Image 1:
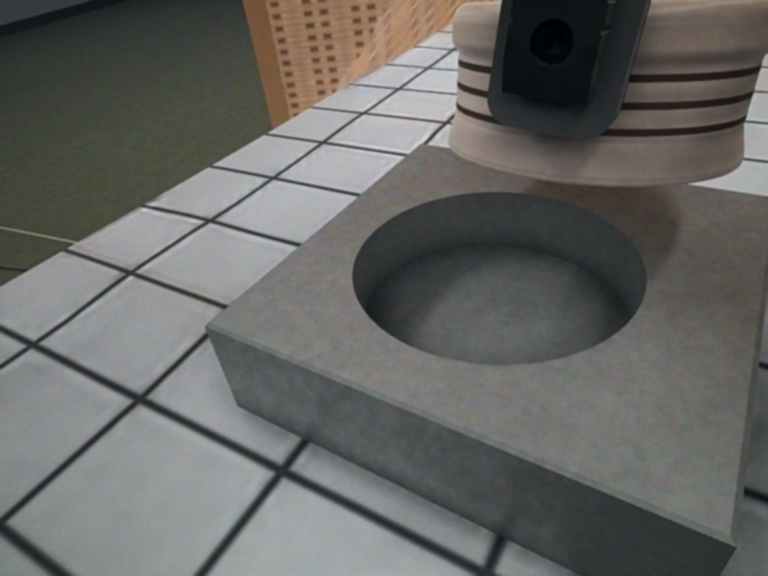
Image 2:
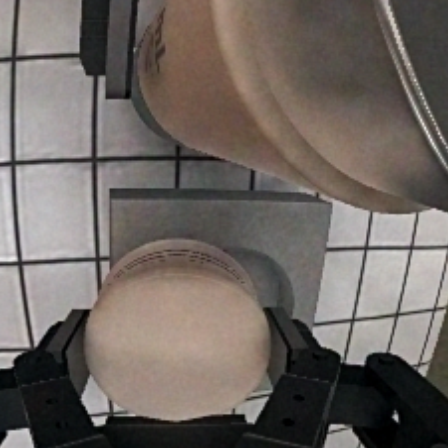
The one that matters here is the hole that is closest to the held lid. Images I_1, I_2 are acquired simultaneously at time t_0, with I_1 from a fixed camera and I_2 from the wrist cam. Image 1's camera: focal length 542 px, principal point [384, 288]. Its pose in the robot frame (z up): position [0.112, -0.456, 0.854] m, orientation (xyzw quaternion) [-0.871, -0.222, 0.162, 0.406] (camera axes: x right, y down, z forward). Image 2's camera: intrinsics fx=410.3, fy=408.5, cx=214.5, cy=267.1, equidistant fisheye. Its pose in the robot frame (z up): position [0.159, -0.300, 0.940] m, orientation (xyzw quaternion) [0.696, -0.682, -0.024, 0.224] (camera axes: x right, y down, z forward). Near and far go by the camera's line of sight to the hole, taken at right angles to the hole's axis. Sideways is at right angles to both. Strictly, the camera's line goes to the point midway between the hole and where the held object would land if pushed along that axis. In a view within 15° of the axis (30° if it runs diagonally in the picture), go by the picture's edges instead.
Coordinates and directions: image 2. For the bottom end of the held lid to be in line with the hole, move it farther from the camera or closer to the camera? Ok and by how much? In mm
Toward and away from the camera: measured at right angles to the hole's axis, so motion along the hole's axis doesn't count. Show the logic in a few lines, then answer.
Image 2: leading end at [177, 315], hole at [229, 315]
Image 1: leading end at [584, 145], hole at [492, 261]
Let g be the gap along the axis, d the offset away from image 2's camera, and s the offset to the right in image 2
s ≈ -19.6 mm
In image 2 it looks -11.6 mm out along the axis: 0.54 g + 0.84 d + 0.08 s = -11.6
In image 1 it looks 27.8 mm out along the axis: 0.81 g - 0.08 d - 0.58 s = 27.8
Solving: g = 18.0 mm, d = -23.5 mm
Answer: 23.5 mm farther
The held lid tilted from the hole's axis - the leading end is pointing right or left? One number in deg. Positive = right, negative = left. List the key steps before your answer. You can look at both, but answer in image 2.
Leading end at [177, 315]
30 mm back along its center line: [177, 357]
If it were straight, that would be at [194, 355]
The difference has a component of 15.9 px left
At about 2.95 px/mm, that's 15.9 / 2.95 = 5.4 mm
Its tail end leans asin(5.4 / 30) = 10° that way, so its leading end points right
Answer: +10
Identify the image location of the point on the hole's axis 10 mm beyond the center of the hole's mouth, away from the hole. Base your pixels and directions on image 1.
[493, 224]
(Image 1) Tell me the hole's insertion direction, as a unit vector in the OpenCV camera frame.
[0.10, 0.78, 0.62]
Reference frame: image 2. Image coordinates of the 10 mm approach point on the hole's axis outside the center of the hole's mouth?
[236, 325]
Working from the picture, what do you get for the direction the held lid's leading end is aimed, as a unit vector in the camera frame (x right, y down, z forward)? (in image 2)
[-0.08, -0.36, 0.93]
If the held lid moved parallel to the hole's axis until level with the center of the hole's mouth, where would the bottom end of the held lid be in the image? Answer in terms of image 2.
[169, 297]
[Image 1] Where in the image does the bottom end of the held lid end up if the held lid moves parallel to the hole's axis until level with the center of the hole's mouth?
[575, 211]
